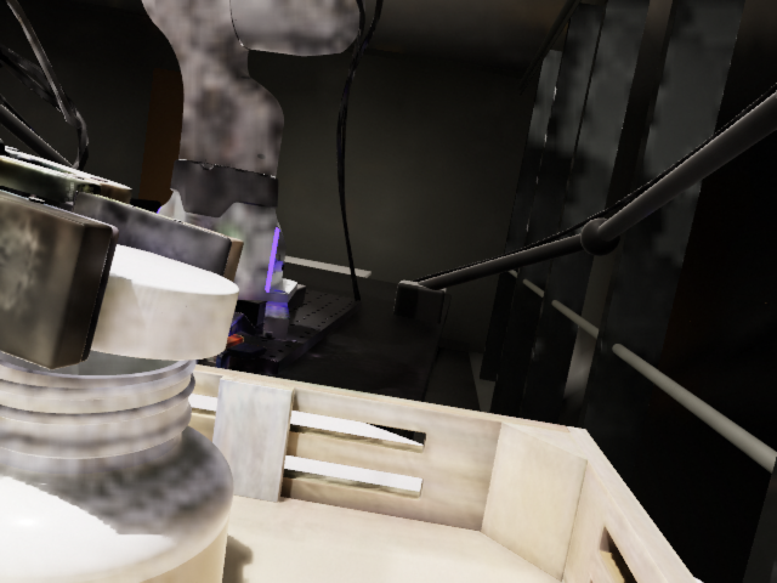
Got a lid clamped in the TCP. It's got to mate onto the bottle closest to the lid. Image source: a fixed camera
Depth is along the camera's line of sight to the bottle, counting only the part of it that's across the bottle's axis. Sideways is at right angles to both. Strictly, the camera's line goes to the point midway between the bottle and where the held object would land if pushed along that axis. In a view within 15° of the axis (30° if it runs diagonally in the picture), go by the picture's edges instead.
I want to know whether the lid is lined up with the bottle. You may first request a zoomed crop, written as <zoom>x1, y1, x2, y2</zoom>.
<zoom>0, 150, 350, 500</zoom>
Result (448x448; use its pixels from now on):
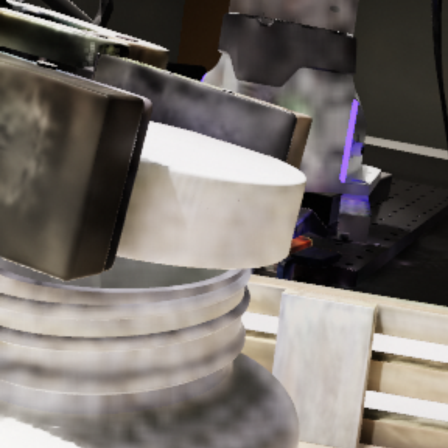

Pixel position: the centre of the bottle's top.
(122, 254)

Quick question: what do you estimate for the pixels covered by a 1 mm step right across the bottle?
7.7

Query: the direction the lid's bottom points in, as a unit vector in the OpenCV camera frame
[-0.28, 0.96, 0.08]

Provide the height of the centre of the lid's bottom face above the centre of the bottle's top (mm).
5.6 mm

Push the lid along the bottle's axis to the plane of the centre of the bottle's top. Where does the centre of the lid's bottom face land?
(143, 259)

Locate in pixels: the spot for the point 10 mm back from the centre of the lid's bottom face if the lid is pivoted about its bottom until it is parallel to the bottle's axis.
(152, 152)

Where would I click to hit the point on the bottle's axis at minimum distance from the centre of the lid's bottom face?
(125, 216)

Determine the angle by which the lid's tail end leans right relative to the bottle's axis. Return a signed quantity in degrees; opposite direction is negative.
8

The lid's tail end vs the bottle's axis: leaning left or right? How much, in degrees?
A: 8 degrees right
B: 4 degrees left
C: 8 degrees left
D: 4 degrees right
A

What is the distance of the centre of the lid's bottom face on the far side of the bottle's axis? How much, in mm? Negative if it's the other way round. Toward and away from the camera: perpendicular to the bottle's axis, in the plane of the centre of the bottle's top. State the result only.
-2.3

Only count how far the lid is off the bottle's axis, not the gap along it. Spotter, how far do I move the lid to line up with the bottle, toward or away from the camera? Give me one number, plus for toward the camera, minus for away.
-2.3 mm

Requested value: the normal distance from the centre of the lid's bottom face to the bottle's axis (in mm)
3.6 mm
